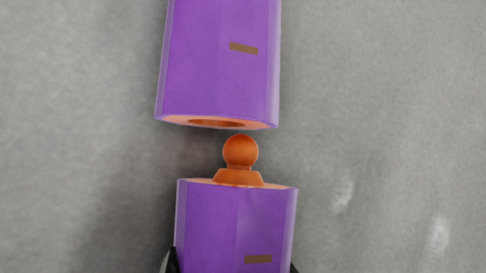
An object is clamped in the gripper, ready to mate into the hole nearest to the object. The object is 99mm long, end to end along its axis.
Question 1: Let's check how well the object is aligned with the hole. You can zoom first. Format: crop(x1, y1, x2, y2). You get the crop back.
crop(160, 80, 320, 240)
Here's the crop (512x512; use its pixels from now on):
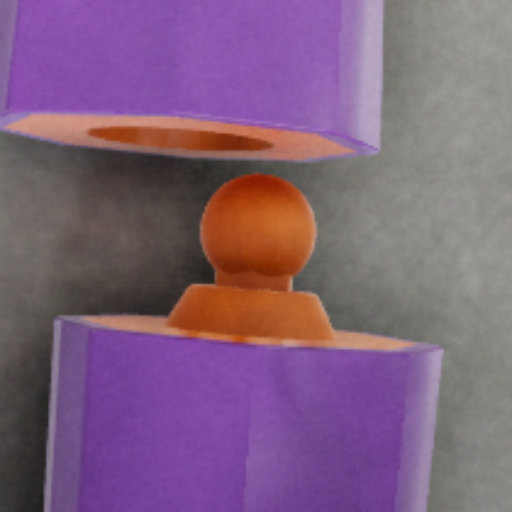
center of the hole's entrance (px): [181, 138]
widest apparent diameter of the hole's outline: 181 px
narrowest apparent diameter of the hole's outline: 17 px
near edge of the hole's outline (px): [178, 128]
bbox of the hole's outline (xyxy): [90, 126, 270, 149]
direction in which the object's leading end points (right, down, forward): [0.08, -0.99, 0.08]
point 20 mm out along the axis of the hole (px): [164, 357]
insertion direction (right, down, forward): [0.07, -1.00, 0.06]
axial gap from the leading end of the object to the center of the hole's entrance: 2.4 mm
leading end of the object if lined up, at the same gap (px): [179, 165]
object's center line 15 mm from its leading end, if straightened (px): [251, 331]
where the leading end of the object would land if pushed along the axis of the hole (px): [264, 148]
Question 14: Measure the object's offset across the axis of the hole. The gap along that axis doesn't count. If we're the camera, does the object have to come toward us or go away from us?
toward us
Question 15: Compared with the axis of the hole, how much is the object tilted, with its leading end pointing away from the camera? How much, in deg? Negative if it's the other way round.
1
